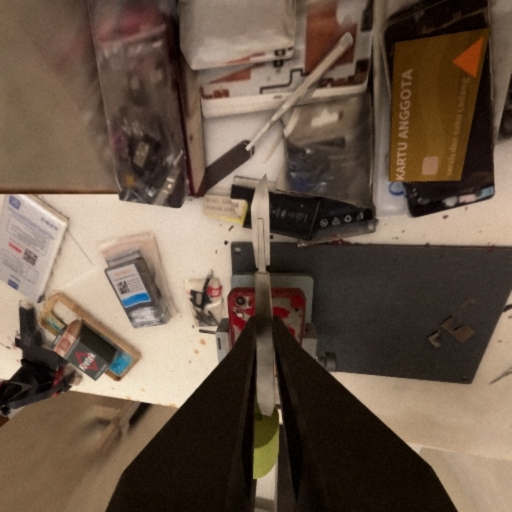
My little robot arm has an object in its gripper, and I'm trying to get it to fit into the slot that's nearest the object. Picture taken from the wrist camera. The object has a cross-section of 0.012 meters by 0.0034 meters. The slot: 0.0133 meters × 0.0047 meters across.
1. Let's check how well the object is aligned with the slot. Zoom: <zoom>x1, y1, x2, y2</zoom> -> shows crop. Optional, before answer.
<zoom>220, 350, 320, 450</zoom>
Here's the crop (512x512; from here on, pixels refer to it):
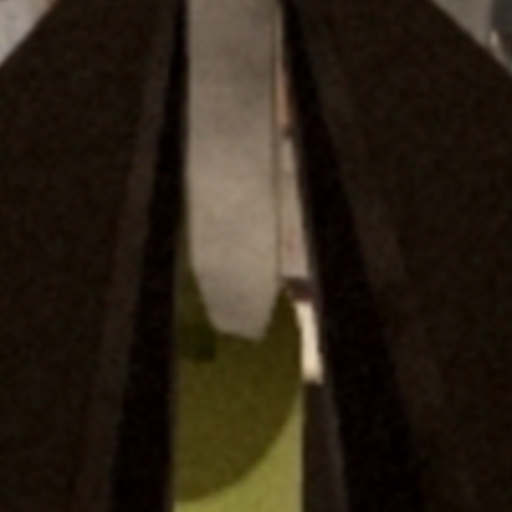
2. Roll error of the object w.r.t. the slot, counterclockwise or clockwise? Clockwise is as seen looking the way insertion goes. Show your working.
Across its leading end, its midline runs from (211, 318) to (267, 332)
Matched to the slot, that would run from (211, 322) to (267, 327)
So it's rolled about 9° clockwise
Answer: Clockwise
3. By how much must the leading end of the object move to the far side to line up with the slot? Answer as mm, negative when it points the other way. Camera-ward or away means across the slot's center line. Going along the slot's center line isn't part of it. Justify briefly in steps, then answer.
Leading end at (239, 325), slot at (169, 338)
Gap along the axis ≈ 8.0 mm
Pushed straight in, it lands at (239, 367)
Its miss has a component of 31.1 px to the near side
Scale that way ≈ 8.41 px/mm
Offset = 31.1 / 8.41 = 3.7 mm
Answer: 3.7
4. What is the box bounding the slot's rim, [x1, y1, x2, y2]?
[119, 315, 218, 362]
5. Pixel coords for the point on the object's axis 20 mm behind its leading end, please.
(235, 208)
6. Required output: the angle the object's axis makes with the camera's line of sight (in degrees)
34
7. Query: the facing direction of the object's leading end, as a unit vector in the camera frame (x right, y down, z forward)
[0.04, 0.96, 0.29]
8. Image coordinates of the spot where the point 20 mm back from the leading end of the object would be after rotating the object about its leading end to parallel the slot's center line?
(238, 211)
